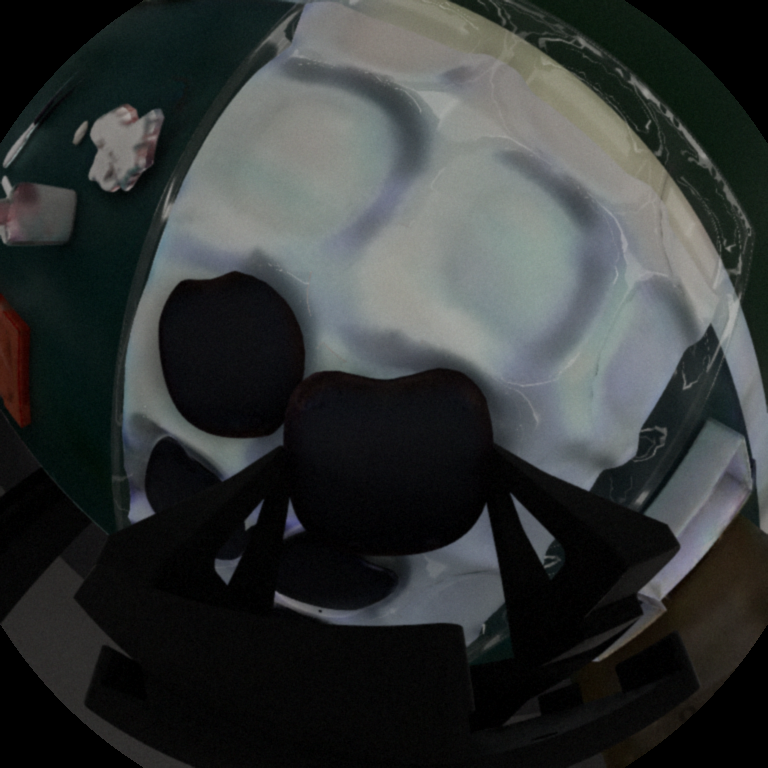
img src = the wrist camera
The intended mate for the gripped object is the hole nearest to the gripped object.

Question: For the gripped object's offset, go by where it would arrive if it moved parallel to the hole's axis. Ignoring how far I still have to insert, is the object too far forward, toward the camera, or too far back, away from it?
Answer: It's too far forward.
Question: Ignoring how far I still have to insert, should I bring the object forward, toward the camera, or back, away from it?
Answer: I should bring it back.
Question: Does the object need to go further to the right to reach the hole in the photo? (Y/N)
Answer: Y
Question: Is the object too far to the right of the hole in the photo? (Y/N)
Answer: N
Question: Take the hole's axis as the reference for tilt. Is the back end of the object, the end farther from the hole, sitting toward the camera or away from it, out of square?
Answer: Toward the camera
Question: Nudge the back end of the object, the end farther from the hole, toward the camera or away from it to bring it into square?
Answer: Away from it
